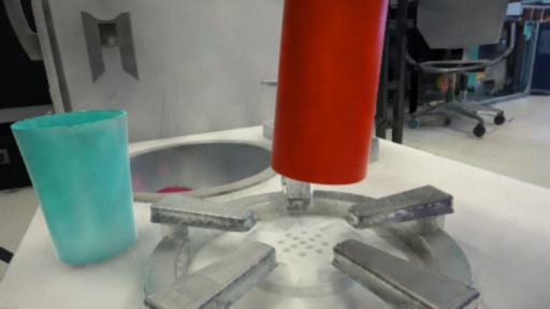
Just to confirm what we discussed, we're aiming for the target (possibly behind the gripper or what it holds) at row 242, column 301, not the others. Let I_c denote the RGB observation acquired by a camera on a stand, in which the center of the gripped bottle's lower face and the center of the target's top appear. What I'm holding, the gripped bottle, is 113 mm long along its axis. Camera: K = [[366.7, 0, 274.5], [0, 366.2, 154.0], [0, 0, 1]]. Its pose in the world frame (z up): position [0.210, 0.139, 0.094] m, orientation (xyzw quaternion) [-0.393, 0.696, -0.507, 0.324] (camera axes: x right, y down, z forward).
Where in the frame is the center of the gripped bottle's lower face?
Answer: (317, 171)
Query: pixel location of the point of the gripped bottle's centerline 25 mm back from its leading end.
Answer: (324, 104)
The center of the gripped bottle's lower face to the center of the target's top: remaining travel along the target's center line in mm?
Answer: 35.5 mm
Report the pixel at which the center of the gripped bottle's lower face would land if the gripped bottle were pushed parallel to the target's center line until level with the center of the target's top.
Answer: (319, 255)
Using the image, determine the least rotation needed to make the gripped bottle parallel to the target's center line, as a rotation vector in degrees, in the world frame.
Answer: [-8, 1, 0]
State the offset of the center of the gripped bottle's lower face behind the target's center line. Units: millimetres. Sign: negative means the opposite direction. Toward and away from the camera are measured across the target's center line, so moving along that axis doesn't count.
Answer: -10.7
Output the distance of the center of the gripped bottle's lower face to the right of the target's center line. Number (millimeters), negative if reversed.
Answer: +7.2
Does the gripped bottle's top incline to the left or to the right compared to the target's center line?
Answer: Right
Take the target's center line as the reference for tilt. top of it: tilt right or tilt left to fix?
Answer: left
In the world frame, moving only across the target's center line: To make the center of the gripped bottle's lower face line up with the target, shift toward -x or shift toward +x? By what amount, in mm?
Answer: +x, 12.9 mm
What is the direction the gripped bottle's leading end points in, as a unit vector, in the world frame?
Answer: [0.01, 0.14, -0.99]
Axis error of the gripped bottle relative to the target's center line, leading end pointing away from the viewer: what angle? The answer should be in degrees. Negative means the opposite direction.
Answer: -4
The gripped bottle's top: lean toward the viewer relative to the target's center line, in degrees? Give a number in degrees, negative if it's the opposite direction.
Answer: -4
